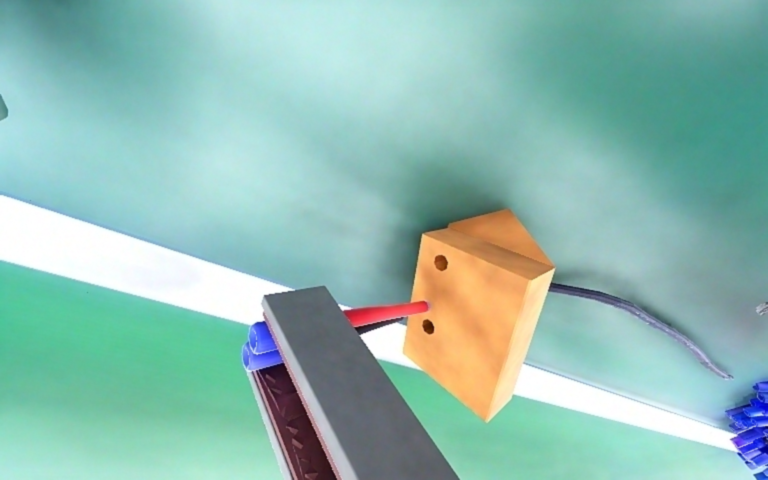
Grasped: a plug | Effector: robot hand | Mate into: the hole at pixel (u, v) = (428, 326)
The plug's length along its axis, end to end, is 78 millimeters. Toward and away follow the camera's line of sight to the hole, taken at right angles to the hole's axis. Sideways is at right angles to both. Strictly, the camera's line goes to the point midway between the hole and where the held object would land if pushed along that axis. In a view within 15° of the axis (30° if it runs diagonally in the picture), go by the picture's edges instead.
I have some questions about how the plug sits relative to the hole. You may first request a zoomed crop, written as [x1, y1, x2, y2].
[350, 270, 450, 370]
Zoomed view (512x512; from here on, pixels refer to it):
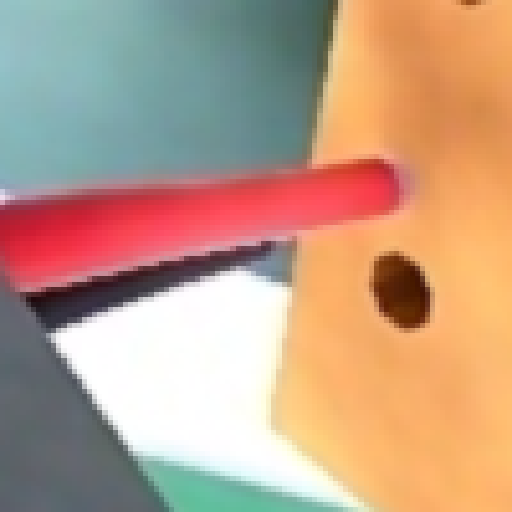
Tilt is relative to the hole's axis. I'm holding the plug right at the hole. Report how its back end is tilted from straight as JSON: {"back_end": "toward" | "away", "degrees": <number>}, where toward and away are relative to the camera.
{"back_end": "toward", "degrees": 4}
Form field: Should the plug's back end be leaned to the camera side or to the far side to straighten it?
The back end should be leaned 4° to the far side.
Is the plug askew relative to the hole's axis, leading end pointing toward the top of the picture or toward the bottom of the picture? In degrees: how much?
Down, 7°
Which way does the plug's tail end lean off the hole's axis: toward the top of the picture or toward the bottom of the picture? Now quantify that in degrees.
Up, 7°
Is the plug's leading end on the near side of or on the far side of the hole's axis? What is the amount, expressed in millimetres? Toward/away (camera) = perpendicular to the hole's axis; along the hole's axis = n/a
Near side, 8 mm
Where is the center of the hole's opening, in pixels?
[400, 291]
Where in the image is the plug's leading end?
[402, 181]
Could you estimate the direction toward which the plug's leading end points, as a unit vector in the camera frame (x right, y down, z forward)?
[0.75, -0.01, 0.67]
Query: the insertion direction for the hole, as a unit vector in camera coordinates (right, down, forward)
[0.74, -0.15, 0.65]
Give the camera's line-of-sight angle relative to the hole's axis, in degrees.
47°
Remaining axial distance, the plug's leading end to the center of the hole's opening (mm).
2 mm
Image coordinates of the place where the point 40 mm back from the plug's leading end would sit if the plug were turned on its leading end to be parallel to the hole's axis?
[40, 340]
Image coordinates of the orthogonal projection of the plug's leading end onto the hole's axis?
[389, 297]
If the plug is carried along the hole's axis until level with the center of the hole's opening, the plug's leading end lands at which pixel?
[413, 176]
